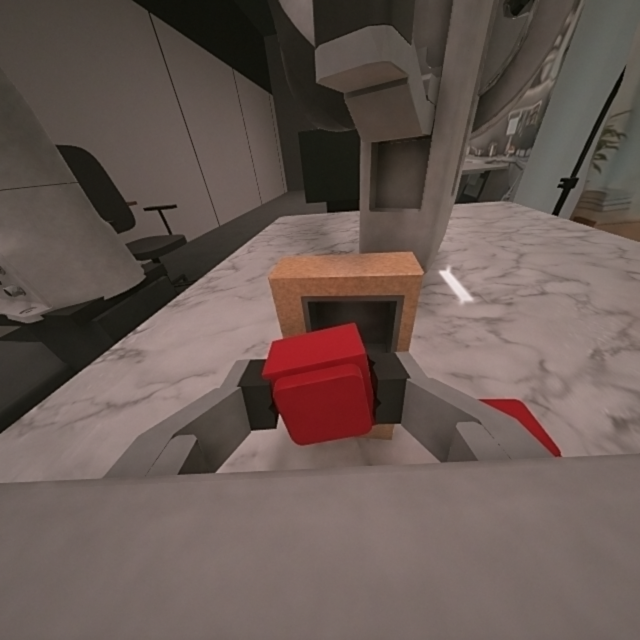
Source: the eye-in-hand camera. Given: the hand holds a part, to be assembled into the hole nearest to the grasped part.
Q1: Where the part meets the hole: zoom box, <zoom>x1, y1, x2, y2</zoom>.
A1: <zoom>150, 190, 420, 460</zoom>
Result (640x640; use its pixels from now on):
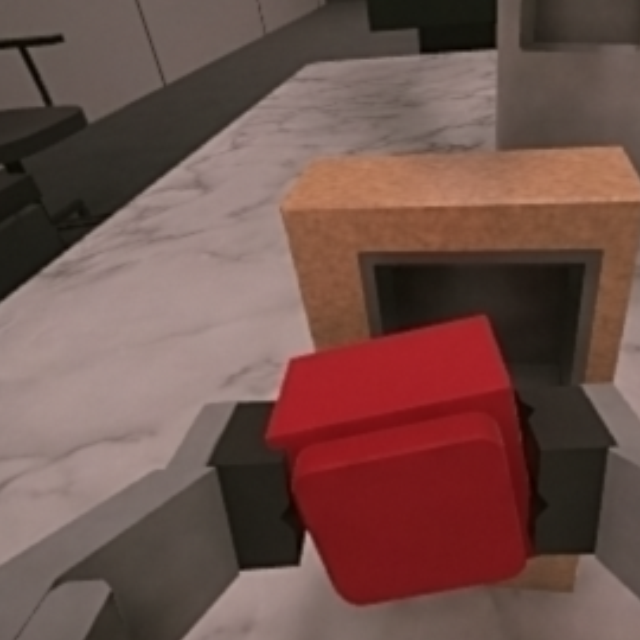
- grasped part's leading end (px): [408, 414]
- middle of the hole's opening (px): [477, 344]
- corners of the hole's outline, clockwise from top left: [372, 264], [586, 262], [566, 414], [393, 408]
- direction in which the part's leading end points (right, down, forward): [-0.03, -0.45, 0.89]
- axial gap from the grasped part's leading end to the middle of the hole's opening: 13.1 mm
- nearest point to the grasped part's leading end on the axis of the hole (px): [475, 397]
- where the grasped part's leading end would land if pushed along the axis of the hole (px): [417, 363]

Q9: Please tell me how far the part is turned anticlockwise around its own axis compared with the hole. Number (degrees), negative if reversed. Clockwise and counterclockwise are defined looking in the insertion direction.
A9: 9

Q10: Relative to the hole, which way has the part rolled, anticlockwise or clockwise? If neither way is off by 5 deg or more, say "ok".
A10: anticlockwise

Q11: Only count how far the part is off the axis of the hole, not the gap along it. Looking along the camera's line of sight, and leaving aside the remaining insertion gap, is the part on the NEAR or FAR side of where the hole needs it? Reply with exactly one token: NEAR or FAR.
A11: FAR

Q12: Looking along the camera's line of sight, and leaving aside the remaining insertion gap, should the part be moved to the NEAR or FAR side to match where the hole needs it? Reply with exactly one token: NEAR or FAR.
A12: NEAR

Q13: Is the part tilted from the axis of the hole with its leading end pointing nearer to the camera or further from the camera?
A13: further

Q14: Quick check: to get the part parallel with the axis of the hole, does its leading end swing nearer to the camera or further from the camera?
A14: nearer

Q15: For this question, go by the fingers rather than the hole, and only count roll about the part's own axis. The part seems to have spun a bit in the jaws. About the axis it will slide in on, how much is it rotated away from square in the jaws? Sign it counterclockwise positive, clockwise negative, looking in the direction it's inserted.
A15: 11°

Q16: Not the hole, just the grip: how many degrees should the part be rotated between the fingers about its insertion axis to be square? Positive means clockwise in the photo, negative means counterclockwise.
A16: 11°

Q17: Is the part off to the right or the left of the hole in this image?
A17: The left

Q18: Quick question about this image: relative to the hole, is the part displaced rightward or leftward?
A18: It's displaced leftward.

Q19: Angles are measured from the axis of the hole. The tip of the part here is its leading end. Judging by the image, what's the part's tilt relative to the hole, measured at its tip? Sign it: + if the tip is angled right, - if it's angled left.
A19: -9°

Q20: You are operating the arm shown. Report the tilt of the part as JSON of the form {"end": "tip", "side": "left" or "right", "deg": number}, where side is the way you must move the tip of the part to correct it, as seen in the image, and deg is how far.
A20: {"end": "tip", "side": "right", "deg": 9}

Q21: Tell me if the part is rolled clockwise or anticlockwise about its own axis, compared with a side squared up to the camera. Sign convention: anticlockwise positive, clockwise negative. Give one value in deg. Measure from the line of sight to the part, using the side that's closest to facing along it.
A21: 10
